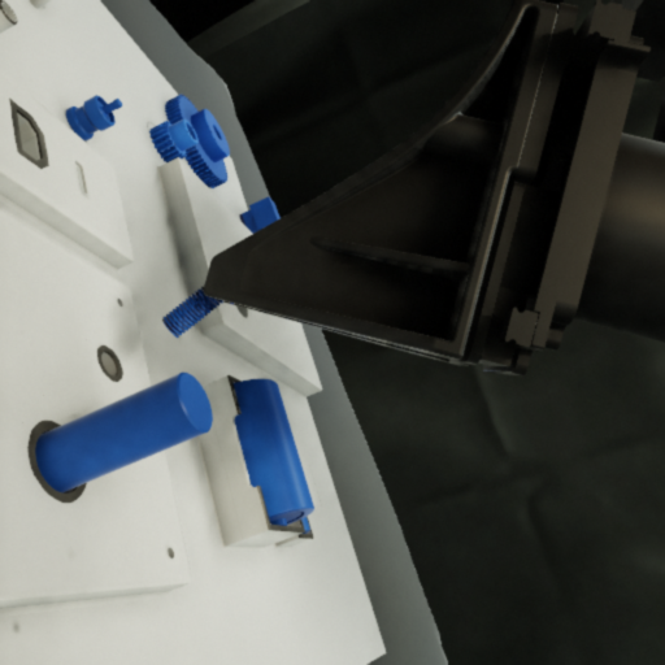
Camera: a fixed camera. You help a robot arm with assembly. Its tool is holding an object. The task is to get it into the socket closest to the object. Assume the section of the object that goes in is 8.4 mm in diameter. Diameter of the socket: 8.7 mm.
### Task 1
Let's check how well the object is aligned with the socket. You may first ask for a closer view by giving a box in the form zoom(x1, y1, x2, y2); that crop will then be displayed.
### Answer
zoom(80, 240, 280, 440)
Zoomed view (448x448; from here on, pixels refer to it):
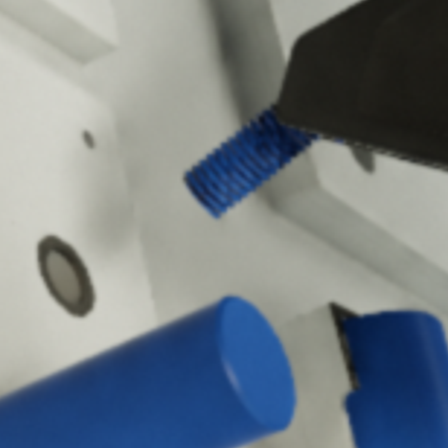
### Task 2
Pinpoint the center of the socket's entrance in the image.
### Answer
(66, 276)
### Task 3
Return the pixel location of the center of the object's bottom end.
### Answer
(200, 196)
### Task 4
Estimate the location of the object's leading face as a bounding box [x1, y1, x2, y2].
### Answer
[181, 172, 219, 219]
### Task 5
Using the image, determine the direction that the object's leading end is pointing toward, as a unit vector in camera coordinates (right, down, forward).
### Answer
[-0.79, 0.62, 0.01]
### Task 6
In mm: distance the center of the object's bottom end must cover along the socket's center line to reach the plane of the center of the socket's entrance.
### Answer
23.7 mm
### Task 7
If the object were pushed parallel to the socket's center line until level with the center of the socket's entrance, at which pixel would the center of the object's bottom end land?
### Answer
(60, 260)
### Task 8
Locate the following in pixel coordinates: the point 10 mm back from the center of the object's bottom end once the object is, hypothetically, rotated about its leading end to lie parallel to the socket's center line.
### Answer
(261, 168)
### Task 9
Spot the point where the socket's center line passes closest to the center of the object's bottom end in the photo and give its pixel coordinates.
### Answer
(207, 212)
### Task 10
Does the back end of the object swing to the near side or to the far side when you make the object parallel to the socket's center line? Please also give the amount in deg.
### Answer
11° to the near side
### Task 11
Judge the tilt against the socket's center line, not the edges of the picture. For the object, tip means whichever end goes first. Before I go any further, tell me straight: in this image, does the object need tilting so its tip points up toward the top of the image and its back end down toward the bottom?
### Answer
Yes
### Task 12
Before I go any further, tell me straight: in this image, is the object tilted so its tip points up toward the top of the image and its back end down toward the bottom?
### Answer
No
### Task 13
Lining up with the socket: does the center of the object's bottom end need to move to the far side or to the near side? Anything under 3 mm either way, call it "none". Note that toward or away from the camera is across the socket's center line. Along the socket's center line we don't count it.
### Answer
none
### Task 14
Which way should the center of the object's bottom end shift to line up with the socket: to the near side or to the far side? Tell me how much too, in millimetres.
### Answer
0.5 mm to the near side
